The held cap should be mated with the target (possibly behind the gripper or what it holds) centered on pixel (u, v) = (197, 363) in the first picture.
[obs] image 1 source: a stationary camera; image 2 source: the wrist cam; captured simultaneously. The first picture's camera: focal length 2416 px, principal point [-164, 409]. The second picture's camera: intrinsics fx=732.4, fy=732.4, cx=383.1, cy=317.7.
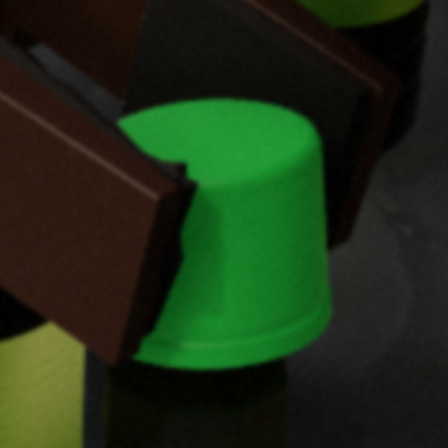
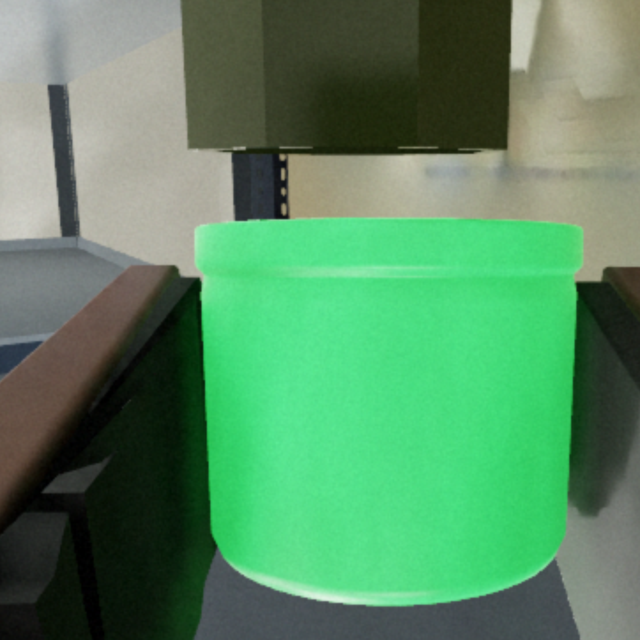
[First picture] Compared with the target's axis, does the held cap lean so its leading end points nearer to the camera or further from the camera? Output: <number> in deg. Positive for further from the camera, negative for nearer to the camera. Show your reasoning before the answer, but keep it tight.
If it were straight, the held cap would be seen about 59° from end-on
It's seen about 64° from end-on
Its rear end leans 64 - 59 = 5° further from the camera, so its leading end points nearer to the camera
Final answer: -5
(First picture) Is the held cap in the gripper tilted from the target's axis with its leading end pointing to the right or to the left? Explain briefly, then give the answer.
Leading end at [213, 316]
20 mm back along its center line: [207, 174]
If it were straight, that would be at [222, 180]
The difference has a component of 15.9 px to the left
At about 8.02 px/mm, that's 15.9 / 8.02 = 2.0 mm
Its rear end leans asin(2.0 / 20) = 6° that way, so its leading end points to the right
Final answer: right
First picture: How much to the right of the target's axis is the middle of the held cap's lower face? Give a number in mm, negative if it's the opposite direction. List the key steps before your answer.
Leading end at [213, 316], target at [197, 363]
Gap along the axis ≈ 6.0 mm
Pushed straight on, it lands at [210, 355]
Its miss has a component of 13.0 px to the right
Scale that way ≈ 7.7 px/mm
Offset = 13.0 / 7.7 = 1.7 mm
Final answer: 1.7
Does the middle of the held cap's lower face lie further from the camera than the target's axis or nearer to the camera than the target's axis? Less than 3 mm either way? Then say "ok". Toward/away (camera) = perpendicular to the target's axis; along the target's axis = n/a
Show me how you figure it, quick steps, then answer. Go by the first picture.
The first picture: leading end at [213, 316], target at [197, 363]
The second picture: leading end at [388, 228], target at [352, 152]
Let g be the gap along the axis, d the offset away from the first picture's camera, and s the offset to the right in the first picture
s ≈ 1.7 mm
In the first picture it looks 6.3 mm out along the axis: 0.85 g + 0.53 d = 6.3
In the second picture it looks 2.9 mm across the axis (right is positive): 0.74 d + 0.67 s = 2.9
Solving: g = 5.9 mm, d = 2.4 mm
Final answer: ok
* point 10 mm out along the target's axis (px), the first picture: [201, 298]
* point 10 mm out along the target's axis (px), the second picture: [353, 278]
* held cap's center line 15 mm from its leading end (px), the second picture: [388, 413]
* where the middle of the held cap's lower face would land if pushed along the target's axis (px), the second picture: [388, 152]
